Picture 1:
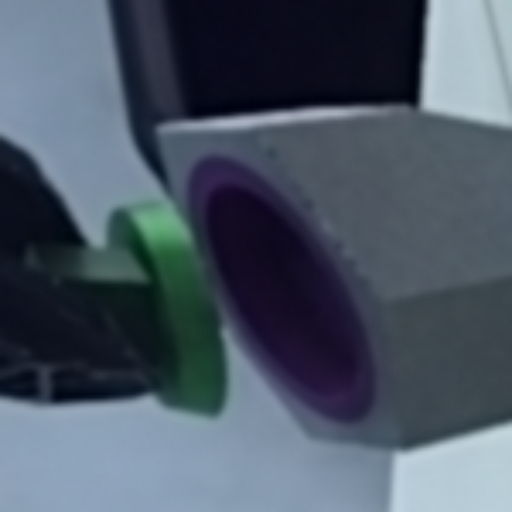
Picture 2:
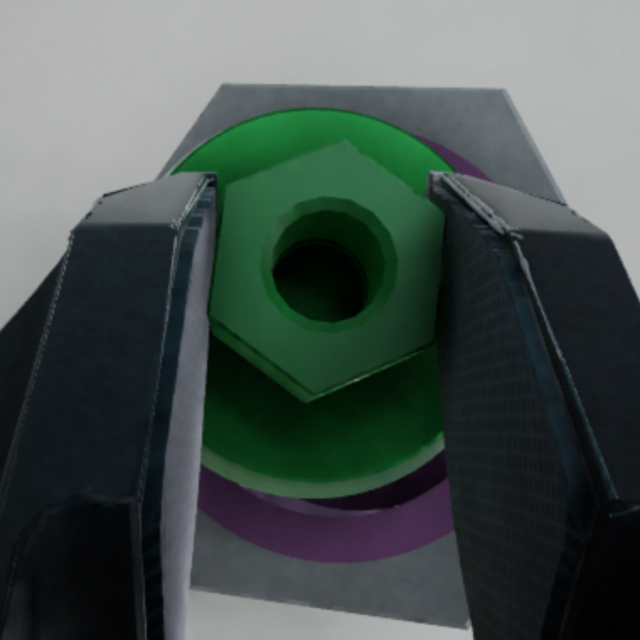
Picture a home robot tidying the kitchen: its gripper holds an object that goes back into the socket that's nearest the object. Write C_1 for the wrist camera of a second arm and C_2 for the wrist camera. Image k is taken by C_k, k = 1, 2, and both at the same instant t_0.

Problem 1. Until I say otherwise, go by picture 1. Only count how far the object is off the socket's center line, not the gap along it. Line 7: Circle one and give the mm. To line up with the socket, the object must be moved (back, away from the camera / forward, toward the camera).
Forward, toward the camera, 2 mm
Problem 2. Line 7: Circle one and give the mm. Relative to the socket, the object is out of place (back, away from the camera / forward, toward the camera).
Back, away from the camera, 2 mm
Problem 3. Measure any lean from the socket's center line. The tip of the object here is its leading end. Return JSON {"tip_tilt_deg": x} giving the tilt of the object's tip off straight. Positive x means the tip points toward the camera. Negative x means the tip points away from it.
{"tip_tilt_deg": 8}
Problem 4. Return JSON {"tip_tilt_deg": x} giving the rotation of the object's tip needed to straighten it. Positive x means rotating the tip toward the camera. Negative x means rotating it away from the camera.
{"tip_tilt_deg": -8}
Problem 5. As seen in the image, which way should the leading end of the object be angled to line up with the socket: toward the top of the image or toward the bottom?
top
